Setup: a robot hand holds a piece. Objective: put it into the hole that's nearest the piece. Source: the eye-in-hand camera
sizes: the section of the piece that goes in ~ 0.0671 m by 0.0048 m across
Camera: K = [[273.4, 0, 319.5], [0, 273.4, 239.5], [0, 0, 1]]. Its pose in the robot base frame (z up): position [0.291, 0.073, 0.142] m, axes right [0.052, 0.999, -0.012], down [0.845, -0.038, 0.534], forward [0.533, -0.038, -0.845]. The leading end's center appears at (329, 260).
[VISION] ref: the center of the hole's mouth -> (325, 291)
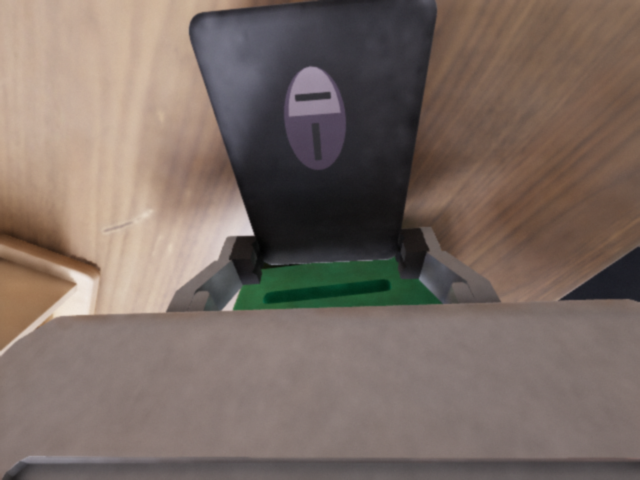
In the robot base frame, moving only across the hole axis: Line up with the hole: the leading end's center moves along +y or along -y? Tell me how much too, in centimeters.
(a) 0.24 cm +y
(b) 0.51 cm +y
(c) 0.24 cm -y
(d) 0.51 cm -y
d
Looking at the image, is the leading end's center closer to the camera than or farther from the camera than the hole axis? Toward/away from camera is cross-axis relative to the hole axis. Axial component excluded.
Closer
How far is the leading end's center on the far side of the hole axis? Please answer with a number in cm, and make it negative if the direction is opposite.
-0.28
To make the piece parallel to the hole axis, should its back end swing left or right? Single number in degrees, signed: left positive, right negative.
+3
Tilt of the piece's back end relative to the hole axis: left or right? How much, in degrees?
3° right
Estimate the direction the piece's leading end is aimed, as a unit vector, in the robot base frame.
[0.98, 0.03, -0.20]
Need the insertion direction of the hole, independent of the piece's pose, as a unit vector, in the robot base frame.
[0.99, 0.11, 0.00]
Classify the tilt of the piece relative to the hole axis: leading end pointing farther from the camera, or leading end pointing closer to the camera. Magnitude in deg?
12° farther
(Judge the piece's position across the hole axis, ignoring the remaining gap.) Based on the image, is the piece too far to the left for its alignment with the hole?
No
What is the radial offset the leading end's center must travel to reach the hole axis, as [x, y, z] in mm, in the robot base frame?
[0.5, -5.1, -2.3]
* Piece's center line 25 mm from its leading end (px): (326, 222)
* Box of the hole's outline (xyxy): [263, 279, 390, 303]
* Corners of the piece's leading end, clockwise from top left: (269, 260), (391, 254), (392, 260), (268, 266)
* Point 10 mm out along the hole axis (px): (323, 277)
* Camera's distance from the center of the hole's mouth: 15.6 cm
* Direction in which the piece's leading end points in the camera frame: [0.08, 0.72, 0.69]
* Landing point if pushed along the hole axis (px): (335, 293)
